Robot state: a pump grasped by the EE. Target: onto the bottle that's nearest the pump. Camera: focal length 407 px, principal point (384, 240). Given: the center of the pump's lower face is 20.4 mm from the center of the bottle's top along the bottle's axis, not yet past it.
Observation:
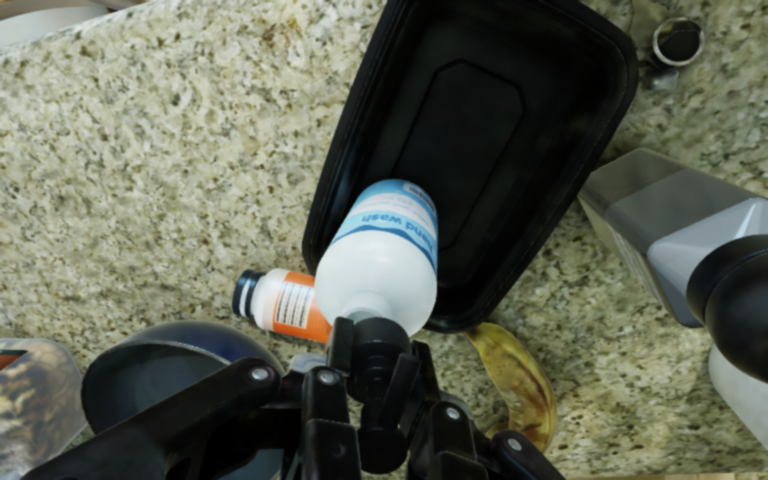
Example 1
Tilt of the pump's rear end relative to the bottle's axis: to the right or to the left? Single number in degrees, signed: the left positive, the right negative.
-7
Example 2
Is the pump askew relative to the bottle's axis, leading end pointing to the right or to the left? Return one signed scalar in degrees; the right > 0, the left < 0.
-7
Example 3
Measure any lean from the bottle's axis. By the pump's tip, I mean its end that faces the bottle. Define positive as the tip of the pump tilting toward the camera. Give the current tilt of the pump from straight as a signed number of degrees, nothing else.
-9
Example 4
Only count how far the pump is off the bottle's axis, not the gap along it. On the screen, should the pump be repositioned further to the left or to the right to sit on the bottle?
It should be repositioned further to the left.
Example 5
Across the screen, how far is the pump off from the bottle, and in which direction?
7 mm to the right
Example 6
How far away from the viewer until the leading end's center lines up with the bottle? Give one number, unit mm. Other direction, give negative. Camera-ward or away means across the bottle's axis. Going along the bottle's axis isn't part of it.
8
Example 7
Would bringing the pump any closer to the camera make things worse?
Yes
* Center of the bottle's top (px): (363, 329)
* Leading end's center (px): (376, 347)
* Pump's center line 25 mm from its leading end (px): (377, 385)
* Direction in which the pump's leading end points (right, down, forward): [-0.03, -0.28, 0.96]
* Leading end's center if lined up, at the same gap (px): (355, 358)
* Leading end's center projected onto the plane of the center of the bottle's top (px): (382, 318)
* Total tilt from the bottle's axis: 11°
